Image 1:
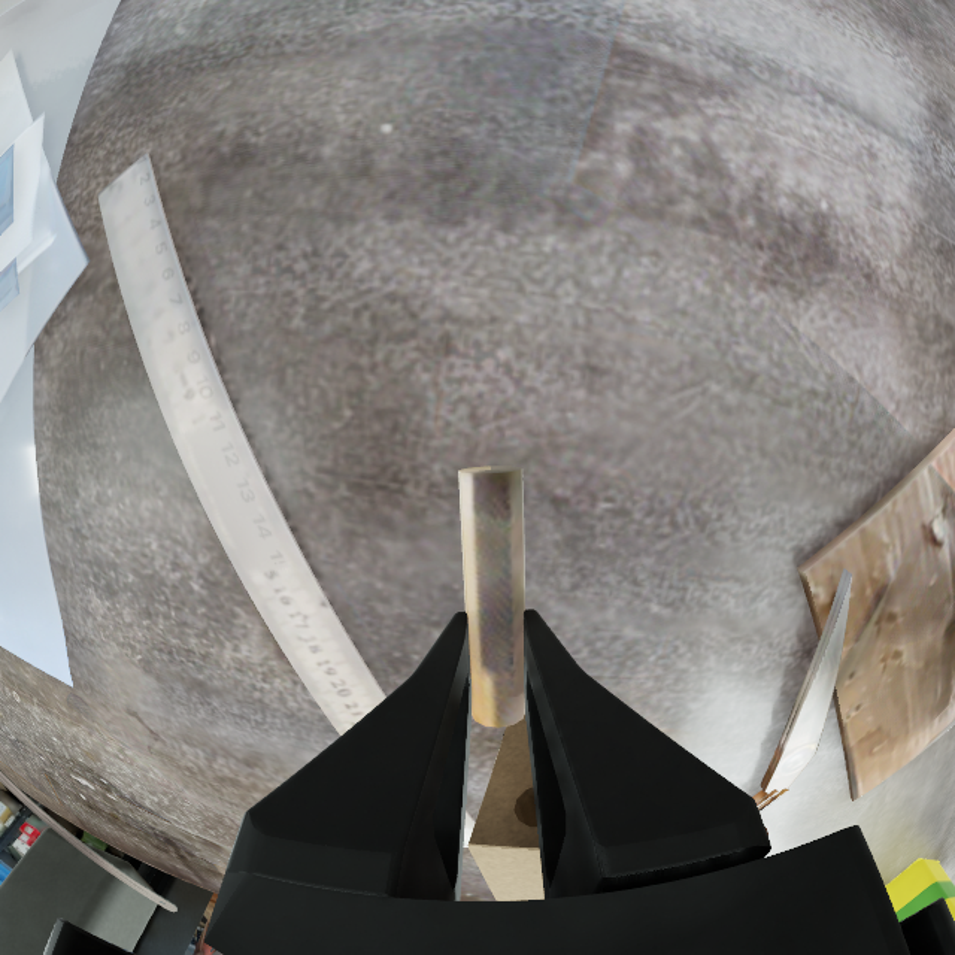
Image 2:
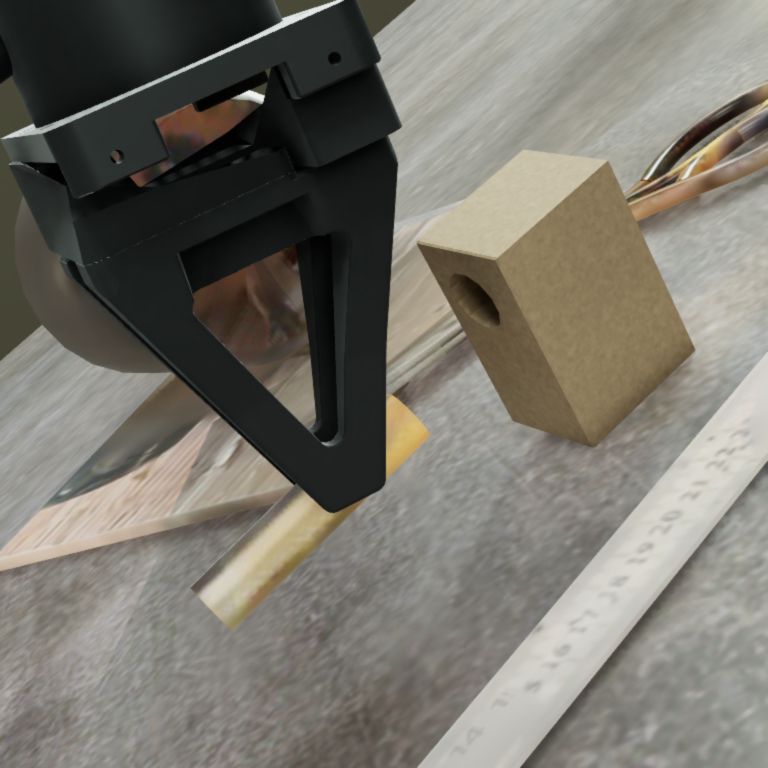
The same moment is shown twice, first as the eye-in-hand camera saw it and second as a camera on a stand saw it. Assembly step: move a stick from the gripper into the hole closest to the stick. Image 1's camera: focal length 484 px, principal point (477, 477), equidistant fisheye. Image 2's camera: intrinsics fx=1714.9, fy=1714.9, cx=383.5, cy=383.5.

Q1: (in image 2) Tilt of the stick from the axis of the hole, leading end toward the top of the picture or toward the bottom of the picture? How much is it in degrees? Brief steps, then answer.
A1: Leading end at (408, 414)
50 mm back along its center line: (250, 570)
If it were straight, that would be at (247, 560)
The difference has a component of 10.0 px toward the bottom of the picture
At about 4.55 px/mm, that's 10.0 / 4.55 = 2.2 mm
Its back end leans asin(2.2 / 50) = 3° that way, so its leading end points toward the top of the picture
Final answer: Up, 3°
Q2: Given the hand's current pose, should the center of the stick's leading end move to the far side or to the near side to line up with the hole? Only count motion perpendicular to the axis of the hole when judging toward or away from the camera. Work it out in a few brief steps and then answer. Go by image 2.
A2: Image 2: leading end at (408, 414), hole at (474, 300)
Image 1: leading end at (498, 712), hole at (543, 805)
Let g be the gap along the axis, d the offset away from image 2's camera, and s the offset downward in image 2
s ≈ 9.4 mm
In image 2 it looks 28.2 mm out along the axis: 0.91 g + 0.41 d - 0.01 s = 28.2
In image 1 it looks -4.7 mm across the axis (right is positive): 0.98 d - 0.19 s = -4.7
Solving: g = 32.4 mm, d = -3.0 mm
Final answer: Far side
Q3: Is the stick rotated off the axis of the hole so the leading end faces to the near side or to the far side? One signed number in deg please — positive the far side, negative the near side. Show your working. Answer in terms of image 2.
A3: If it were straight, the stick would be seen about 70° from end-on
It's seen about 82° from end-on
Its back end leans 82 - 70 = 12° to the far side, so its leading end points to the near side
Final answer: -12
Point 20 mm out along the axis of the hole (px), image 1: (531, 761)
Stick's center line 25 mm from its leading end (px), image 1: (495, 626)
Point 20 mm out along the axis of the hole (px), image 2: (415, 353)
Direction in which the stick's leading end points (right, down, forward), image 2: [0.71, -0.69, 0.14]
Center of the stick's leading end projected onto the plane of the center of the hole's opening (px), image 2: (505, 327)
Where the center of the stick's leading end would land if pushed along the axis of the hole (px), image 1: (521, 787)
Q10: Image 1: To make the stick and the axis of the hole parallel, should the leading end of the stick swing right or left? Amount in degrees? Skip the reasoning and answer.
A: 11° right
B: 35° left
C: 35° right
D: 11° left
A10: A
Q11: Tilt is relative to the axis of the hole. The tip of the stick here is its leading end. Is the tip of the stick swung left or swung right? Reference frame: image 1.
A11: It's swung left.
